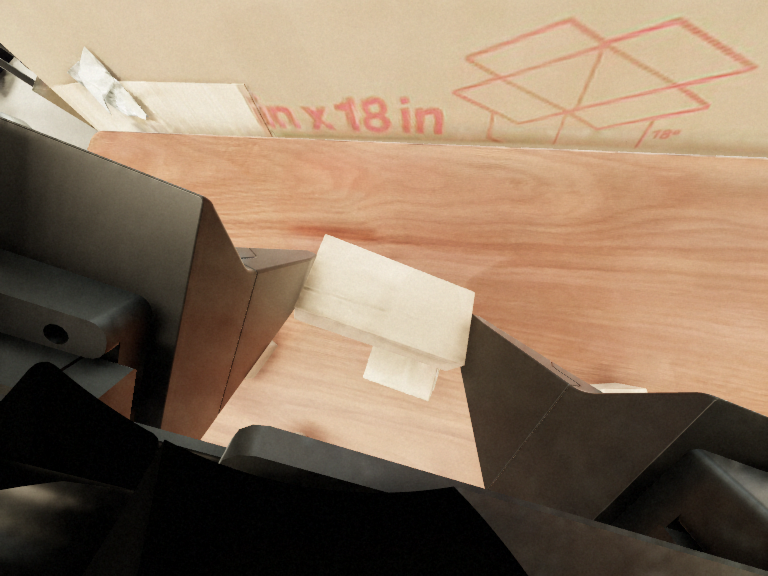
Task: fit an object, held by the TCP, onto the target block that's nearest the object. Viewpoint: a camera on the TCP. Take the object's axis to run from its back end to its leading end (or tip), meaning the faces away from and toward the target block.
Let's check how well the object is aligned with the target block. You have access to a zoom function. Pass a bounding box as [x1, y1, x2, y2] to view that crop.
[280, 180, 530, 430]
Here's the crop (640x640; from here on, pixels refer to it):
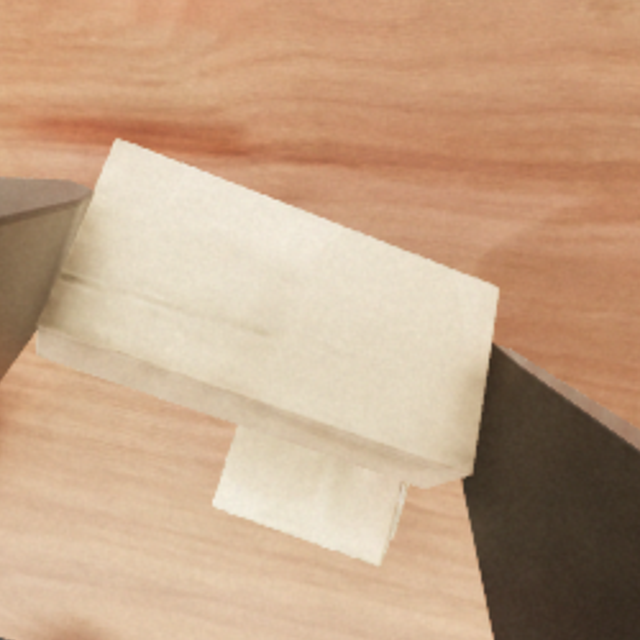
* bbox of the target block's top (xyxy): [208, 340, 430, 569]
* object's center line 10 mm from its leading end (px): (283, 314)
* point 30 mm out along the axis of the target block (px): (285, 456)
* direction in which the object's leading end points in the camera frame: [-0.28, 0.36, 0.89]
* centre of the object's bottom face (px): (263, 335)
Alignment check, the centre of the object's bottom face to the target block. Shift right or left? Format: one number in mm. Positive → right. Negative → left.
+5.7
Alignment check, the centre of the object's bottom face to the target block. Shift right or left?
right
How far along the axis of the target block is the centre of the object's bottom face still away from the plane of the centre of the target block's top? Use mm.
Hard to tell from nearly end-on: about 10 to 24 mm. A look from the side would help.
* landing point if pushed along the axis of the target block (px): (284, 346)
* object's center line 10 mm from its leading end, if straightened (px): (248, 327)
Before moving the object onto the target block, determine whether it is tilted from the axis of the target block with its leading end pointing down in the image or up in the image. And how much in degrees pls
11° down
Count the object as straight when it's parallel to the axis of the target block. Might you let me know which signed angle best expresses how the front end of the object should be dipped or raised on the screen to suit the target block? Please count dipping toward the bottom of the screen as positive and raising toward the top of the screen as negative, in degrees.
-11°
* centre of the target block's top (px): (317, 450)
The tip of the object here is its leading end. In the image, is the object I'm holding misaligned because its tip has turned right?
No
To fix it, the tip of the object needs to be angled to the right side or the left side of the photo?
It needs to be angled to the right side.
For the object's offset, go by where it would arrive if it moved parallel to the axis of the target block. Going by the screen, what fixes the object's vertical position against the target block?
Bring it lower
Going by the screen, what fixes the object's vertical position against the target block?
Bring it lower
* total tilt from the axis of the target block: 30°
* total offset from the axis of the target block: 18.4 mm
